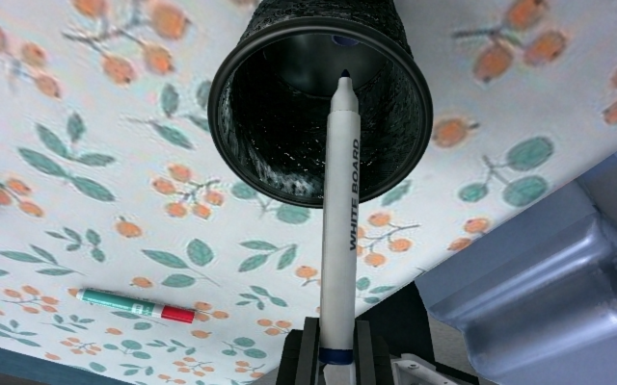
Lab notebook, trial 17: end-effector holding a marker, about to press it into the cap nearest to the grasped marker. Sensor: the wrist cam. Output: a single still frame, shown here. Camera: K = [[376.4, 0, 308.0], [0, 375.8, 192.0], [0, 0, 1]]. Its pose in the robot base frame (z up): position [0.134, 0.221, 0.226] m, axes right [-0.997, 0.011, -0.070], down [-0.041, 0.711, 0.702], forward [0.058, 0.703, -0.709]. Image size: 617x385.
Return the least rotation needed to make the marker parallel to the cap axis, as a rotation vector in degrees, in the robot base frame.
[-3, 0, 0]
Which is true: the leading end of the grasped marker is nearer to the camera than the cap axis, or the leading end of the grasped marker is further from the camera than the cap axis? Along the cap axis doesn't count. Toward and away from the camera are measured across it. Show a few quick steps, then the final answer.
Leading end at (345, 70), cap at (346, 37)
Gap along the axis ≈ 20.4 mm
Pushed straight in, it lands at (346, 33)
Its miss has a component of 3.5 px nearer to the camera
Scale that way ≈ 1.26 px/mm
Offset = 3.5 / 1.26 = 2.8 mm
Answer: Nearer
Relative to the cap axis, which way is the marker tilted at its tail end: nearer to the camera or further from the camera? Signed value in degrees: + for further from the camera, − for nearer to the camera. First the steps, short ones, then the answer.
If it were straight, the marker would be seen about 59° from end-on
It's seen about 55° from end-on
Its tail end leans 59 - 55 = 4° nearer to the camera, so its leading end points further from the camera
Answer: -4
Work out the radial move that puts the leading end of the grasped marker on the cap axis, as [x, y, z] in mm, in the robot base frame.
[-0.2, 2.4, -1.5]
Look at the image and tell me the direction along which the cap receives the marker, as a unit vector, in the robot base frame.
[0.00, -0.53, -0.85]
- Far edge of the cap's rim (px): (346, 45)
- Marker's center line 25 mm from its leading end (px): (343, 115)
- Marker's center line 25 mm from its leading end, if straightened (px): (343, 117)
